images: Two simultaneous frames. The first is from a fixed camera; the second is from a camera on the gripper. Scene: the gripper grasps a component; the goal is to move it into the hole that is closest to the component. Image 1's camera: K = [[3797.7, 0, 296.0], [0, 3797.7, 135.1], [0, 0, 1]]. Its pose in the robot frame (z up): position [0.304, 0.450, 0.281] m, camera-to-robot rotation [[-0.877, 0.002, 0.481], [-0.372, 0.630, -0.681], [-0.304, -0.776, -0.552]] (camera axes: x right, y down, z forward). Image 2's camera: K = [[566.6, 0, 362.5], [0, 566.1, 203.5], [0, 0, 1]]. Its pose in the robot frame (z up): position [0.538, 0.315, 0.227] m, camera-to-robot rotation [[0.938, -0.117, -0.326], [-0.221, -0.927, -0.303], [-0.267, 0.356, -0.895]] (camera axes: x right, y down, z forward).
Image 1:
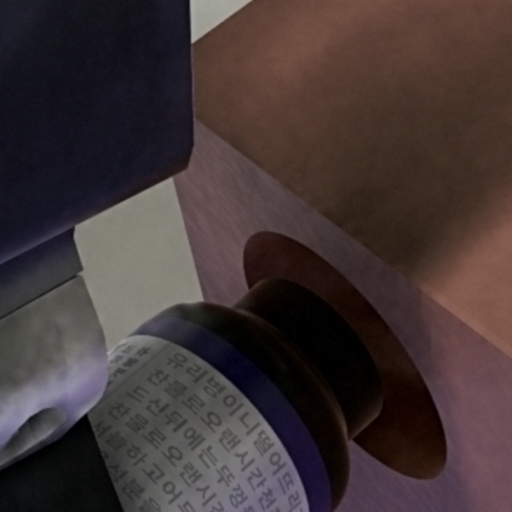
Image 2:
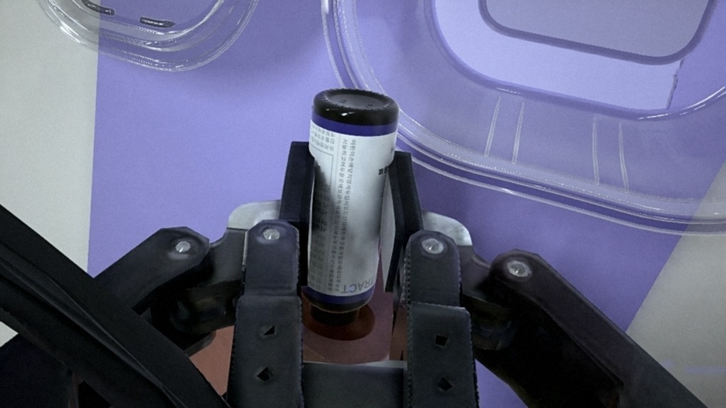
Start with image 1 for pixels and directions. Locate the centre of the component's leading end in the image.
[315, 350]
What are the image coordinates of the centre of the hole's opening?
[343, 356]
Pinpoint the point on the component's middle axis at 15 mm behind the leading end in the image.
[201, 451]
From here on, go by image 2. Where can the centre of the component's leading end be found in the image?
[333, 310]
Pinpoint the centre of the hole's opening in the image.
[335, 312]
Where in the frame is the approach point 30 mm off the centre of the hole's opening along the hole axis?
[357, 234]
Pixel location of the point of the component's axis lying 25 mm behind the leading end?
[341, 243]
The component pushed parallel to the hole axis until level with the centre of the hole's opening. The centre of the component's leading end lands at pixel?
[332, 316]
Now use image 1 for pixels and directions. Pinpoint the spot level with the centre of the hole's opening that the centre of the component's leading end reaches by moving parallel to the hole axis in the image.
[335, 335]
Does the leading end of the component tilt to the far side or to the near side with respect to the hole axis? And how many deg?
Far side, 8 degrees
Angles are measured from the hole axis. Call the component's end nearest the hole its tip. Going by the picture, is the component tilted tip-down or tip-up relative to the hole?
tip-up
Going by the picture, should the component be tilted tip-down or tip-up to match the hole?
tip-down
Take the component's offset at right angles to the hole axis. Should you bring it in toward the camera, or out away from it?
Out away from it
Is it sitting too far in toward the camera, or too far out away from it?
Too far in toward the camera
